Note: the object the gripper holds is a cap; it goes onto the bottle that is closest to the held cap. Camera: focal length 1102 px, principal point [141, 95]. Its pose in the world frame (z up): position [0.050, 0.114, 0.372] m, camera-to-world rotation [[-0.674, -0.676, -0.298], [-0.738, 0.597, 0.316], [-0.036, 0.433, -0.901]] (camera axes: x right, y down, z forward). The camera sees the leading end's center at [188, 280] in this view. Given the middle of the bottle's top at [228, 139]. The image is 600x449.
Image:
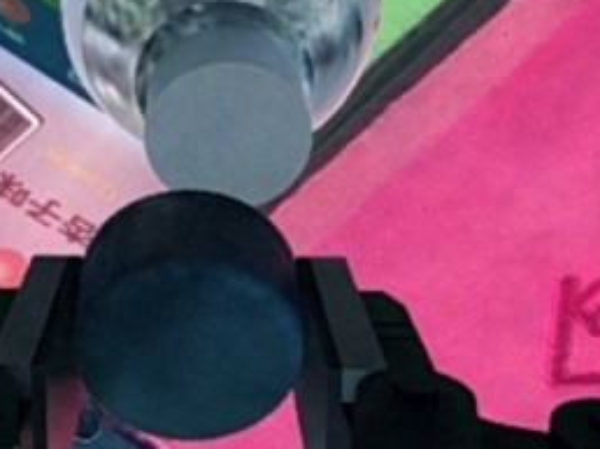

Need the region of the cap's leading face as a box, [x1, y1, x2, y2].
[80, 187, 297, 366]
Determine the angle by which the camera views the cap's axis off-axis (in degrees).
36
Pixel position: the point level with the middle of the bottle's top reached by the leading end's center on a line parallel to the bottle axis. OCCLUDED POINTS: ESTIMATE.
[188, 201]
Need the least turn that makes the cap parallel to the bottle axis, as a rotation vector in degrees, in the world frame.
[1, 0, 0]
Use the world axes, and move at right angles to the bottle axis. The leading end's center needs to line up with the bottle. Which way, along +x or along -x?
+x
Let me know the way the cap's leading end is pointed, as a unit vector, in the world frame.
[0.00, -0.01, -1.00]
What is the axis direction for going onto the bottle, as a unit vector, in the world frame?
[0.00, 0.00, -1.00]
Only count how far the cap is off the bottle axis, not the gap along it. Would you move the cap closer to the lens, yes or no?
Yes
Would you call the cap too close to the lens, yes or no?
No
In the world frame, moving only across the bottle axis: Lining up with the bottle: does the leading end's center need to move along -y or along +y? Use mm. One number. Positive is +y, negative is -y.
-12.4
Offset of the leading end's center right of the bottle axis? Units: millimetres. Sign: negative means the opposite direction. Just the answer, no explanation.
-6.8
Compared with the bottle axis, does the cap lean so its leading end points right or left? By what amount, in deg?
1° right
